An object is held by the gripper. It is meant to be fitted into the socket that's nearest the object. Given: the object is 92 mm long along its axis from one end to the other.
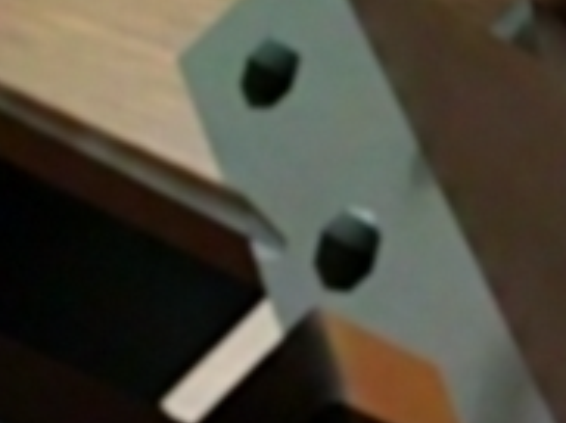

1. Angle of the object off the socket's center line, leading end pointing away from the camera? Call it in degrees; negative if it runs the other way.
-2.7
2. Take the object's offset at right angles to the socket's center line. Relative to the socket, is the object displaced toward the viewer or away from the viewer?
Toward the viewer
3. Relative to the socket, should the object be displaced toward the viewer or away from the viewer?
Away from the viewer
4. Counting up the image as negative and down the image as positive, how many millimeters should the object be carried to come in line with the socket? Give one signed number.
-2.9 mm
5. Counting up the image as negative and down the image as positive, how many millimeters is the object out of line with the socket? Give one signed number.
+2.9 mm
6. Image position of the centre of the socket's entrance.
(346, 250)
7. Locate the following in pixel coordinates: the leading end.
(280, 248)
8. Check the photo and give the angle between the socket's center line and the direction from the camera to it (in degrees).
46.6°
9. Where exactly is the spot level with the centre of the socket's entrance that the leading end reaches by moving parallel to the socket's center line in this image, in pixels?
(361, 289)
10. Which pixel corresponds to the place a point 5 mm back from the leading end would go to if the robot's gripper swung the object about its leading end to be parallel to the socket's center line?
(246, 230)
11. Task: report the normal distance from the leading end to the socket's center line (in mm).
5.1 mm
